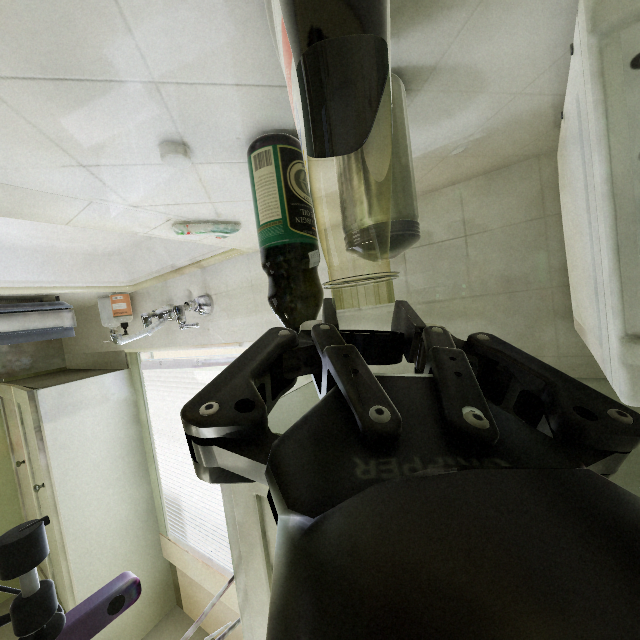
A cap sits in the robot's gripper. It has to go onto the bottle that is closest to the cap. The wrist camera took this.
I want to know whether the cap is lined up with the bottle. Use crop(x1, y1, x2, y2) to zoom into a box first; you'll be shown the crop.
crop(300, 270, 420, 390)
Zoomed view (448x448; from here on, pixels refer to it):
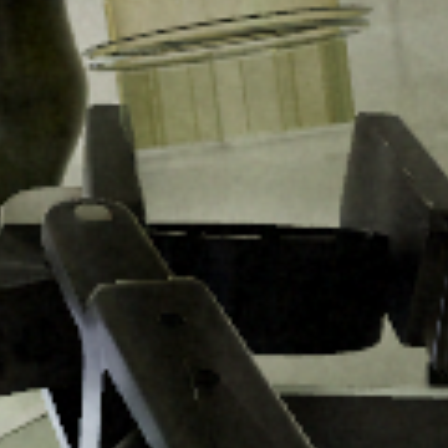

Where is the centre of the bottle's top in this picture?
(236, 137)

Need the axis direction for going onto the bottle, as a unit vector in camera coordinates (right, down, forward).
[-0.14, -0.99, -0.04]

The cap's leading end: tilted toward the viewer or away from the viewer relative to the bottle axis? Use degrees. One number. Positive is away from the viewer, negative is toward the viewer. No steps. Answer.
3

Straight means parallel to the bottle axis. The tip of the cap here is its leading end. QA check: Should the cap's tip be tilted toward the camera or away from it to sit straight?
The tip should be tilted 3° toward the camera.

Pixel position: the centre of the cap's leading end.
(251, 228)

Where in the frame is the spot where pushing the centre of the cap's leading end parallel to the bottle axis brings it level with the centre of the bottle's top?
(238, 136)

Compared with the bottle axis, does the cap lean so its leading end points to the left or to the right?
right

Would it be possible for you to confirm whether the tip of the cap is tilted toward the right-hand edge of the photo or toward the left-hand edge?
It is tilted toward the right-hand edge.

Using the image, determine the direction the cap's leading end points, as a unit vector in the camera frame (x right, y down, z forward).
[0.03, -1.00, -0.02]

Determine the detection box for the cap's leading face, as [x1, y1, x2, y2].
[118, 220, 389, 239]

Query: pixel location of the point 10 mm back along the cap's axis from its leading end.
(248, 294)

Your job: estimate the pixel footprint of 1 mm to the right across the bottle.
6.7

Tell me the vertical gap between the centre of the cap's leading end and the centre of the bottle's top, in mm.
14.2
